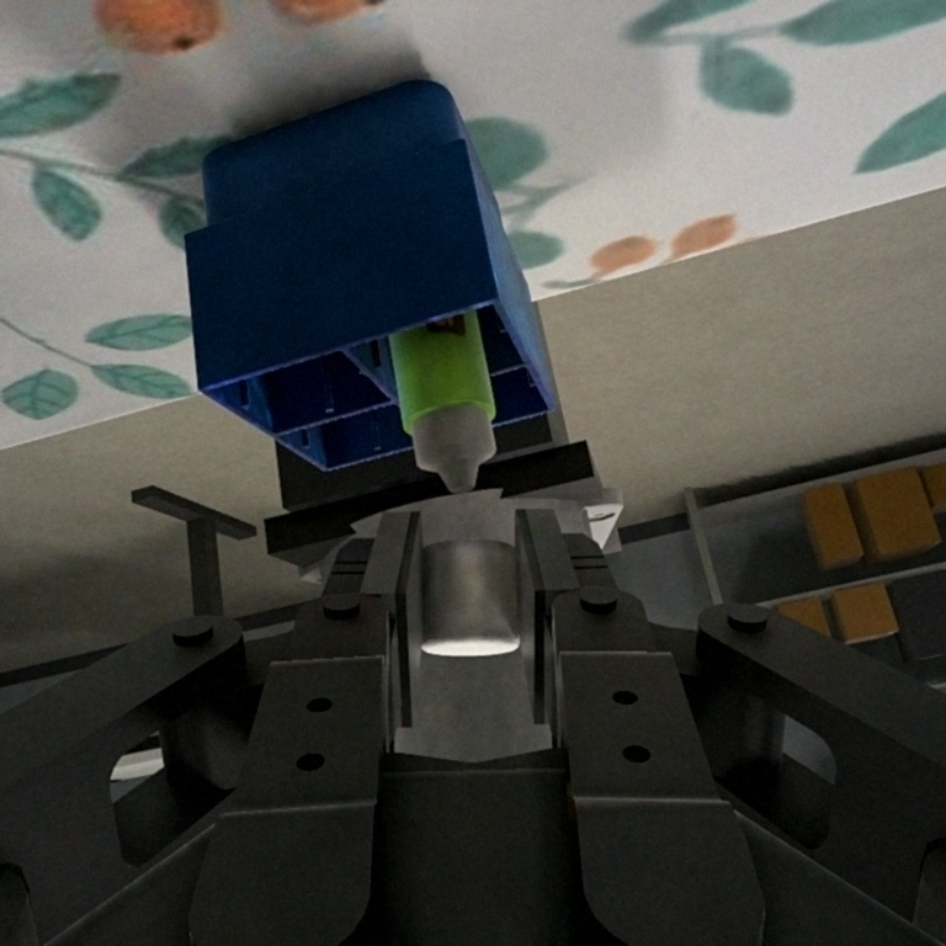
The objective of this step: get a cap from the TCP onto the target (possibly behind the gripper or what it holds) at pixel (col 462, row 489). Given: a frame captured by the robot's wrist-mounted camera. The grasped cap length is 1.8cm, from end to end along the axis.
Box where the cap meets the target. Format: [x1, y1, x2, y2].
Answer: [340, 410, 610, 680]
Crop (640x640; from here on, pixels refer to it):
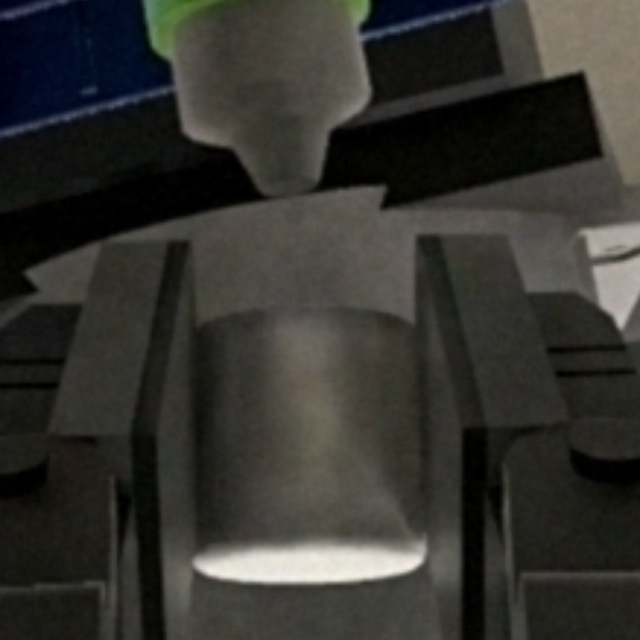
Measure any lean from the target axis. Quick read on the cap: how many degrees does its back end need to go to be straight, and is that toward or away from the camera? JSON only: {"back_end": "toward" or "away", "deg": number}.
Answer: {"back_end": "away", "deg": 2}
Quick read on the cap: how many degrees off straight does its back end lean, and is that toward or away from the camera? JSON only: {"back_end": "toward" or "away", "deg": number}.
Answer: {"back_end": "toward", "deg": 2}
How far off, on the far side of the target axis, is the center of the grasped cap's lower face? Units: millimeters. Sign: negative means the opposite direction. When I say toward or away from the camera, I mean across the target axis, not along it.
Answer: 3.9
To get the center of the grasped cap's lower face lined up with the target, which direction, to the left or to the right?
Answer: right
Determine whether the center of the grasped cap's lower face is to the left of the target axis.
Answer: yes
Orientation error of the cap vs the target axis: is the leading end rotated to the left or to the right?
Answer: right
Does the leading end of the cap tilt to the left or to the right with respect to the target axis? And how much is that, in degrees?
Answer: 9 degrees right
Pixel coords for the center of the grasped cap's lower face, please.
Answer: (304, 333)
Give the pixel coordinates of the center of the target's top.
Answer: (290, 187)
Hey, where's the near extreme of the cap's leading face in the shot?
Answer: (299, 303)
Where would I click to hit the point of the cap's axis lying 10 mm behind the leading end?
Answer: (306, 459)
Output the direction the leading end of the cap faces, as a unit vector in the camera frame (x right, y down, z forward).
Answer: [-0.02, -0.94, 0.33]
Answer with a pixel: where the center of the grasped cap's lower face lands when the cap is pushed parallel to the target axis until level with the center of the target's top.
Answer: (280, 203)
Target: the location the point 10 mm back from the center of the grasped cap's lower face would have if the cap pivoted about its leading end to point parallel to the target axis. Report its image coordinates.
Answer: (327, 458)
